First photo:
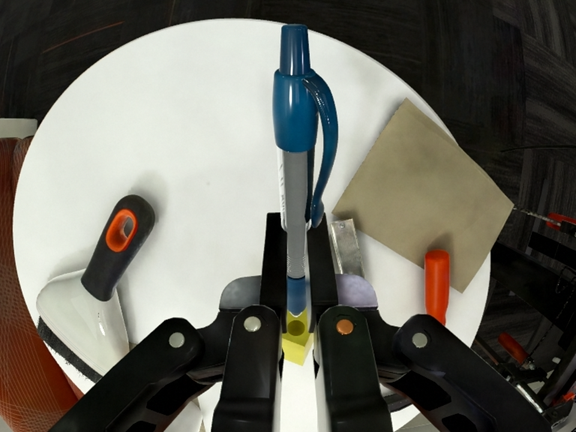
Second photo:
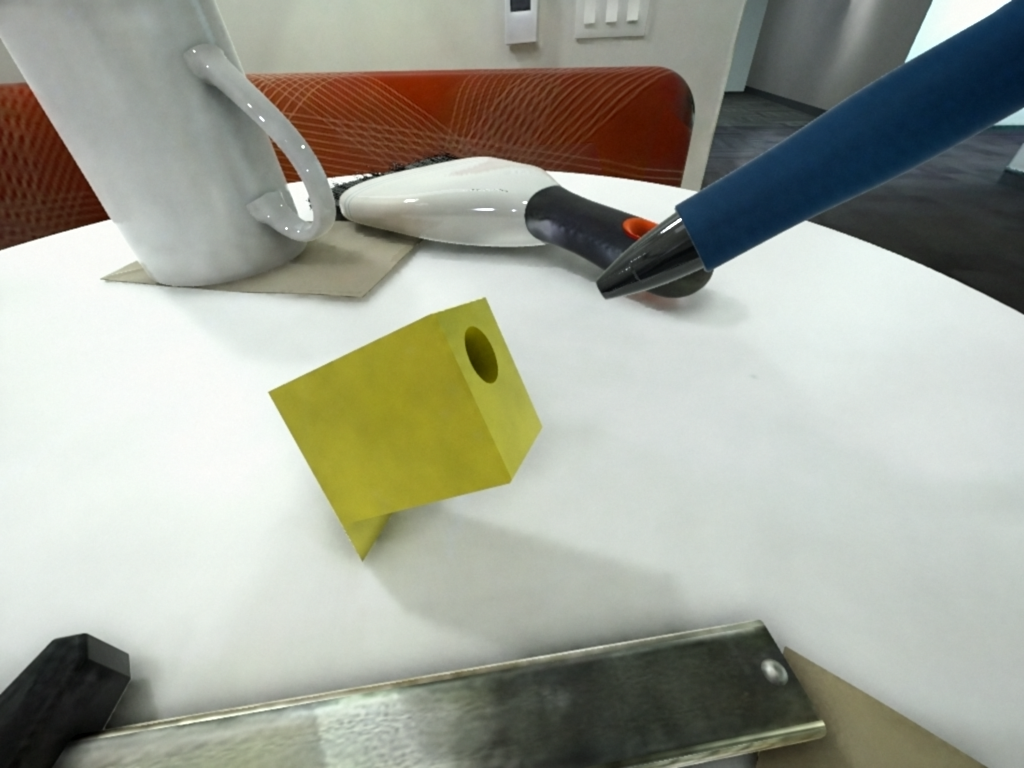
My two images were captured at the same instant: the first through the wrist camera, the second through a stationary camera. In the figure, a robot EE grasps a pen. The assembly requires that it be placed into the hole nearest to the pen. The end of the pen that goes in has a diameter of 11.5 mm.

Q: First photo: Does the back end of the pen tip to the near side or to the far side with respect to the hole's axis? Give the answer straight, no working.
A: Near side
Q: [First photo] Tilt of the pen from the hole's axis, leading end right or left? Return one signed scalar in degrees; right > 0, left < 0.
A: 0
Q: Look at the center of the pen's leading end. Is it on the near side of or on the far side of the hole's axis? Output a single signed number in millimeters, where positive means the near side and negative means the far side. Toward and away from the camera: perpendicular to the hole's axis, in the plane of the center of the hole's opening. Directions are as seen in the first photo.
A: 3
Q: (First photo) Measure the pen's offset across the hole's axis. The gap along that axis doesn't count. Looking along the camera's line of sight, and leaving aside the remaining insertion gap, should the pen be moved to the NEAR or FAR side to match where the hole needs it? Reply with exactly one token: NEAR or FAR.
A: FAR
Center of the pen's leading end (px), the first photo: (296, 314)
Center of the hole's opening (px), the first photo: (296, 328)
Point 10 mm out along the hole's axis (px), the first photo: (296, 321)
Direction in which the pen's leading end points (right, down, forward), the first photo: [0.02, 0.66, 0.75]
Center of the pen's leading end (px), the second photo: (600, 290)
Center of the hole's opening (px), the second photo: (482, 354)
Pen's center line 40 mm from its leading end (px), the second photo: (881, 133)
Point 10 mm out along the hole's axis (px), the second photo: (526, 337)
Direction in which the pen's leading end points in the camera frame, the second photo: [-0.80, 0.40, 0.45]
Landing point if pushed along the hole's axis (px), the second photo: (475, 343)
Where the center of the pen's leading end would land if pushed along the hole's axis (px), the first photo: (295, 331)
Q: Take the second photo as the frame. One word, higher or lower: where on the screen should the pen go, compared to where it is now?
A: lower
